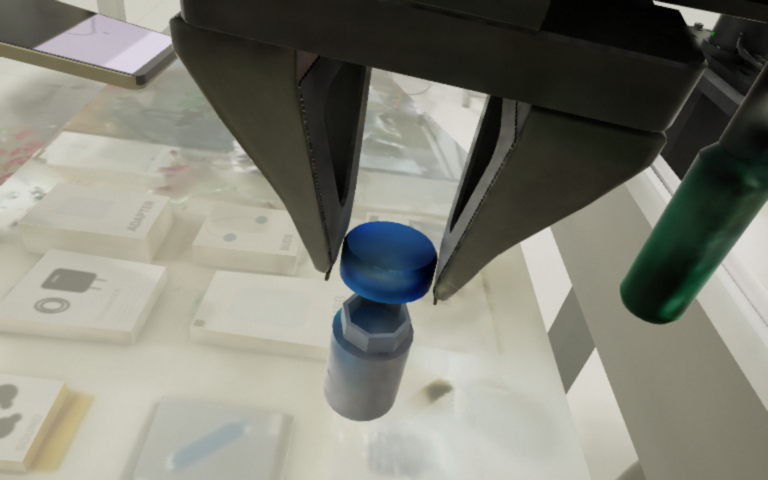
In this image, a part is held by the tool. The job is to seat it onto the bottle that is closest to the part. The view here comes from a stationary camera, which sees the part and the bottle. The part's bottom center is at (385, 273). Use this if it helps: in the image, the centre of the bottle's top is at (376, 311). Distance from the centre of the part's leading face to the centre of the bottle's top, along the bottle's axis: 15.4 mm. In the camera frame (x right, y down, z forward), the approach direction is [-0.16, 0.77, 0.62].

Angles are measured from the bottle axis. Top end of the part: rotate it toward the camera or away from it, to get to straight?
Toward
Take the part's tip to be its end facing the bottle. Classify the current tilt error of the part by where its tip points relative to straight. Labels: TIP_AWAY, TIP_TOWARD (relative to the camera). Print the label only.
TIP_TOWARD
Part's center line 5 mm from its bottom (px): (388, 259)
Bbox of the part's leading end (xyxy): [339, 247, 431, 303]
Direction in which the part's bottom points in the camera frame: [-0.15, 0.84, 0.53]
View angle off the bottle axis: 44 degrees
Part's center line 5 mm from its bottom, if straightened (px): (388, 260)
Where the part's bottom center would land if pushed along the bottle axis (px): (377, 311)
